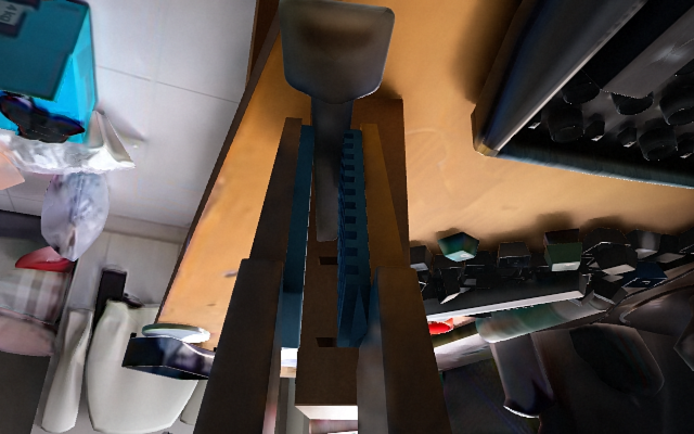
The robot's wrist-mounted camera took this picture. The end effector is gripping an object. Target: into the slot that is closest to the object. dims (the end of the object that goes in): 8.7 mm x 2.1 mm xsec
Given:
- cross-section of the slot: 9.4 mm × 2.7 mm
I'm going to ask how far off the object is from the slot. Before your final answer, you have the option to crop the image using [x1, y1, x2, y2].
[230, 140, 410, 320]
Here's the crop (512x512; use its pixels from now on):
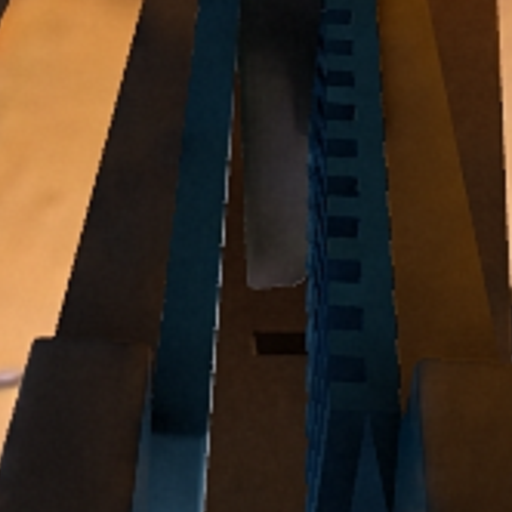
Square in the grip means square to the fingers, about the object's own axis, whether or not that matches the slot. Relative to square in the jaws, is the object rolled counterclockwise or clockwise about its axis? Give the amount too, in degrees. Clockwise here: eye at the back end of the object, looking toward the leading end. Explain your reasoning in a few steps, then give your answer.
Across its leading end, its midline runs from (246, 283) to (304, 286)
Square in the fingers, that would run from (246, 283) to (304, 286)
So it's rolled about 0°
Answer: 0°
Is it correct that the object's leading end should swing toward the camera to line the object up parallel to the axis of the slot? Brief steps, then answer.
If it were straight, the object would be seen about 24° from end-on
It's seen about 49° from end-on
Its back end leans 49 - 24 = 25° away from the camera, so its leading end points toward the camera
Answer: no
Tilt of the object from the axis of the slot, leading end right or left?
left
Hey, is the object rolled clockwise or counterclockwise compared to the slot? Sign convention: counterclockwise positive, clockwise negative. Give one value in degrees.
1
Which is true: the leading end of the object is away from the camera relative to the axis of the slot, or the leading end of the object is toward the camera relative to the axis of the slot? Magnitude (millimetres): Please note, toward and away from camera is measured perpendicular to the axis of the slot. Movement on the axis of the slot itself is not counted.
toward, 2.8 mm
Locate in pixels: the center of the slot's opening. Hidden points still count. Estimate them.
(295, 343)
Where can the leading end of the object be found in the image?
(275, 285)
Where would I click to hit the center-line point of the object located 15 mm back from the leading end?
(282, 152)
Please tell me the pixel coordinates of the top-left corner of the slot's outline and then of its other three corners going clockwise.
(252, 331), (338, 331), (338, 355), (251, 355)
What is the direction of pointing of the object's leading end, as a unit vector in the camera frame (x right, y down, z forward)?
[-0.07, 0.79, 0.61]
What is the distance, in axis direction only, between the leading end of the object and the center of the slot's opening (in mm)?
22.7 mm
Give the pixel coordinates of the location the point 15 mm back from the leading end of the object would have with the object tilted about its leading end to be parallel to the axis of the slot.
(265, 213)
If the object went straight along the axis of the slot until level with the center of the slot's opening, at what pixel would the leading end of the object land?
(288, 369)
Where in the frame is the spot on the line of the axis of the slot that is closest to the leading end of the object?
(283, 256)
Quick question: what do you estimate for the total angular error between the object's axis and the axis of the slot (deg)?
27°
